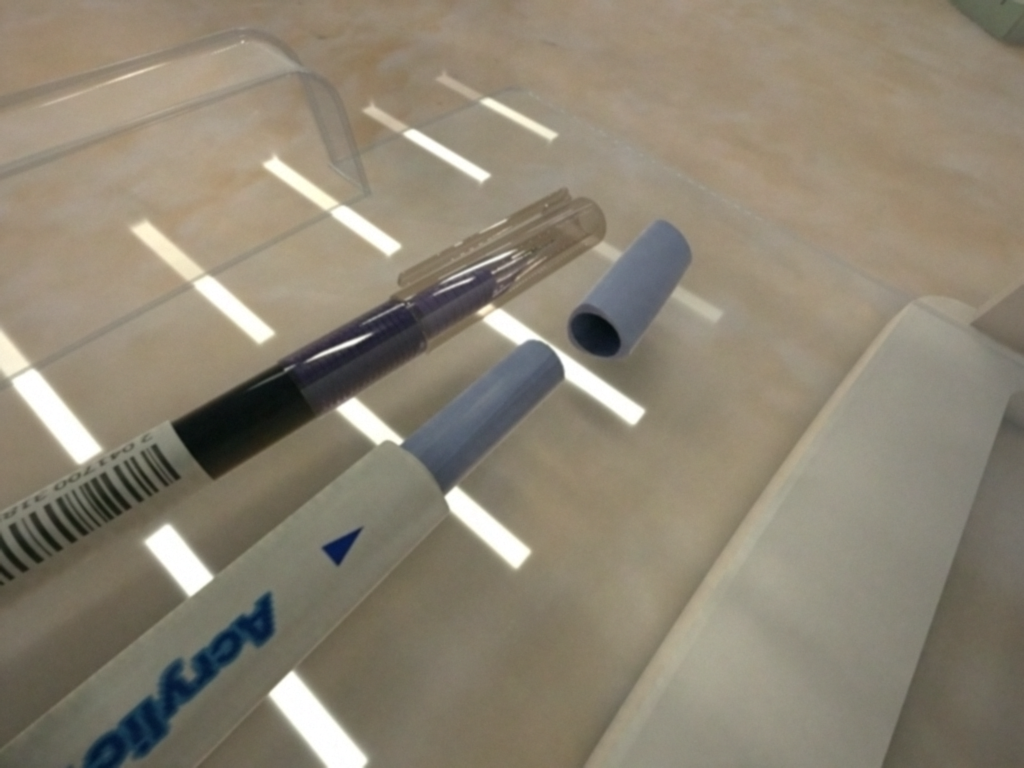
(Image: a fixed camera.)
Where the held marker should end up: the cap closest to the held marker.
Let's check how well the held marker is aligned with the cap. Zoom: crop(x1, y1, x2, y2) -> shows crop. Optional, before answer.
crop(270, 200, 660, 590)
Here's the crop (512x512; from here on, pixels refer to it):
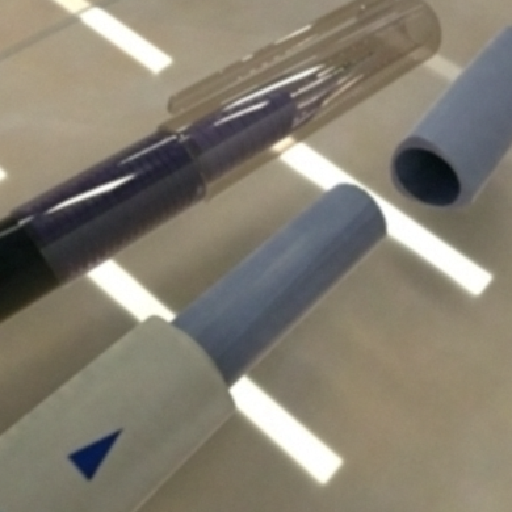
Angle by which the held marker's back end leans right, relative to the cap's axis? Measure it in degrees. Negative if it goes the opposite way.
-7
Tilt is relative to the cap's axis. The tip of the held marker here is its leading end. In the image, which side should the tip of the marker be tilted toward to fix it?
Left
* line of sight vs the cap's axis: 50 degrees
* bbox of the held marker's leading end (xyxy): [328, 182, 387, 244]
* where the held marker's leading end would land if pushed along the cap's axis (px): (411, 148)
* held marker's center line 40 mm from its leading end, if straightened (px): (125, 491)
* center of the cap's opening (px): (426, 177)
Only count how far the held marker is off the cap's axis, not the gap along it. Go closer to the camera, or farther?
Farther.
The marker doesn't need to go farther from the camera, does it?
Yes, it does.
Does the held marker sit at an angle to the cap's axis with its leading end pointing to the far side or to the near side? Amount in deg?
far side, 3 degrees
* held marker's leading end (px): (357, 213)
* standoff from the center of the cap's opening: 13 mm
